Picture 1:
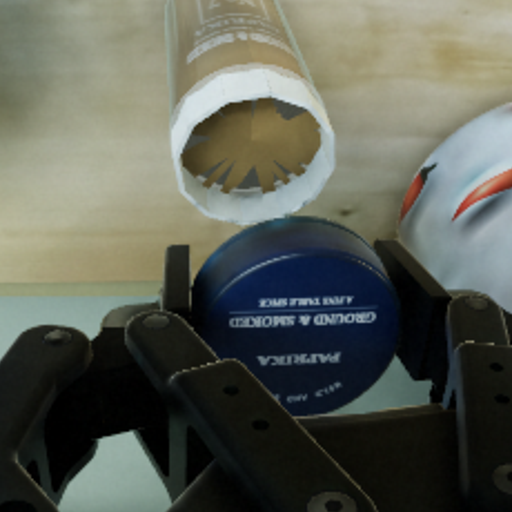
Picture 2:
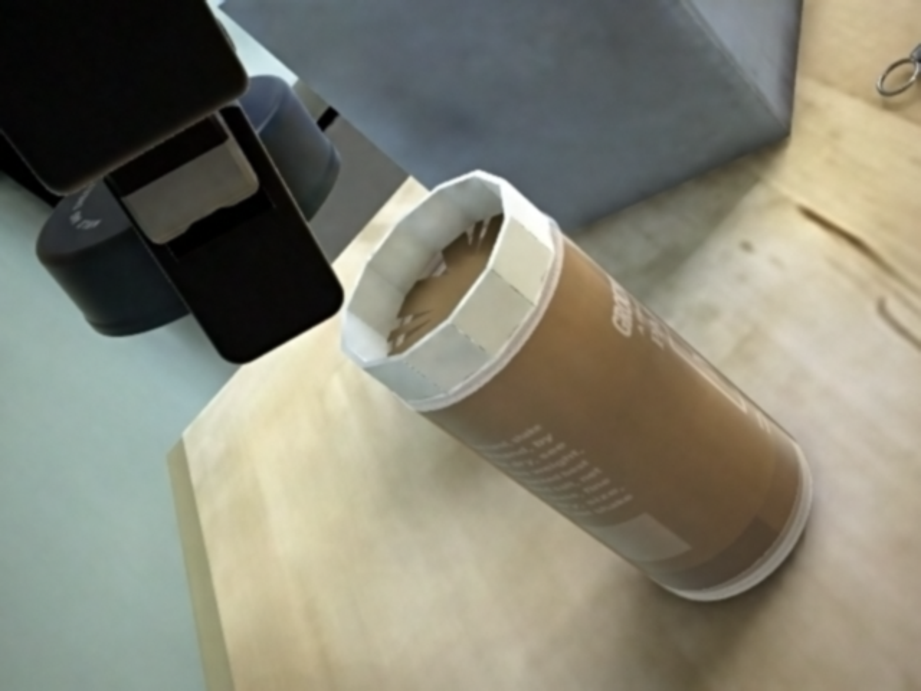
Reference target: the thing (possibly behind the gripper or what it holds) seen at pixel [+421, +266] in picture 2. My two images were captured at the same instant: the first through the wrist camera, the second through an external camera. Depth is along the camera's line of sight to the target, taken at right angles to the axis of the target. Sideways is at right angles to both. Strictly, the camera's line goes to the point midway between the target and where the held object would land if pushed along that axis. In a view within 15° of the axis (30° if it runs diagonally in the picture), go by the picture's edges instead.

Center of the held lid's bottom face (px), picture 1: (289,307)
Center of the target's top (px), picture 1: (256,163)
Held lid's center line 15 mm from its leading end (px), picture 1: (300,342)
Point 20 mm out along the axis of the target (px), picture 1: (267,211)
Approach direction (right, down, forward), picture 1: [-0.02, -0.64, 0.77]
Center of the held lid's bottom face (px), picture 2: (214,235)
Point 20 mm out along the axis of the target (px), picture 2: (345,204)
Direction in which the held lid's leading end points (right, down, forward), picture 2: [0.48, 0.72, 0.50]
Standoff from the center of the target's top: 36.4 mm
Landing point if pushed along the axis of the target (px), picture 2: (365,347)
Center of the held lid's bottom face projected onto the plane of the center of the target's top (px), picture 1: (268,212)

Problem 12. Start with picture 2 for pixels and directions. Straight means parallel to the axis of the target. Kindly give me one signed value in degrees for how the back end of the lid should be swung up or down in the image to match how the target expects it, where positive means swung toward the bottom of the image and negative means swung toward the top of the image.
+16°

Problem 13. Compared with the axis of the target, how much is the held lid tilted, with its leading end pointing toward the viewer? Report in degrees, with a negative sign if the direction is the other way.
-1

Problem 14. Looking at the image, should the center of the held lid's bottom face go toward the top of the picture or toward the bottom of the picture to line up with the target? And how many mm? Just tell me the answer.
Up, 18.7 mm

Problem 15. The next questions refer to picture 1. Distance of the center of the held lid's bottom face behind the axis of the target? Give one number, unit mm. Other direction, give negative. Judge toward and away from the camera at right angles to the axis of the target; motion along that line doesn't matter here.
18.8

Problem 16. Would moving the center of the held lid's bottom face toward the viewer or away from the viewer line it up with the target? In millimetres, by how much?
Toward, 18.8 mm
